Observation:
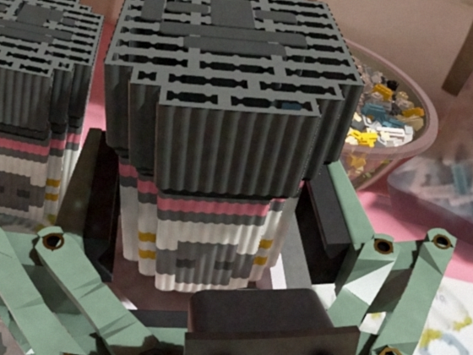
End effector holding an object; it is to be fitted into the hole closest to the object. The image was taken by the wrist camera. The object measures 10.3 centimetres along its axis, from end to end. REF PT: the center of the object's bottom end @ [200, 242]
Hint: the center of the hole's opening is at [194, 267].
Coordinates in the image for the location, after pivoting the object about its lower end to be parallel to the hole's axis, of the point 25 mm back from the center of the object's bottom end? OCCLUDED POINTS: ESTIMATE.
[215, 199]
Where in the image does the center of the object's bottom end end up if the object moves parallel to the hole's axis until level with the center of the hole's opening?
[196, 252]
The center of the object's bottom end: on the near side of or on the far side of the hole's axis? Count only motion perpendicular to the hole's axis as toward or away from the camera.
Far side
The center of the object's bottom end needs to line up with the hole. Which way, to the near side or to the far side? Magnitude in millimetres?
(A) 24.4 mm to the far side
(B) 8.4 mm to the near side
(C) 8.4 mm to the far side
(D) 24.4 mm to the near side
B
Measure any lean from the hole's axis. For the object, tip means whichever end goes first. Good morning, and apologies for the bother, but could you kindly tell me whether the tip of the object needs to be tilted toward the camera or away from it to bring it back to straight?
Toward
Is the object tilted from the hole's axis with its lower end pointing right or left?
Right
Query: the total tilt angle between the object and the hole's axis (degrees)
9
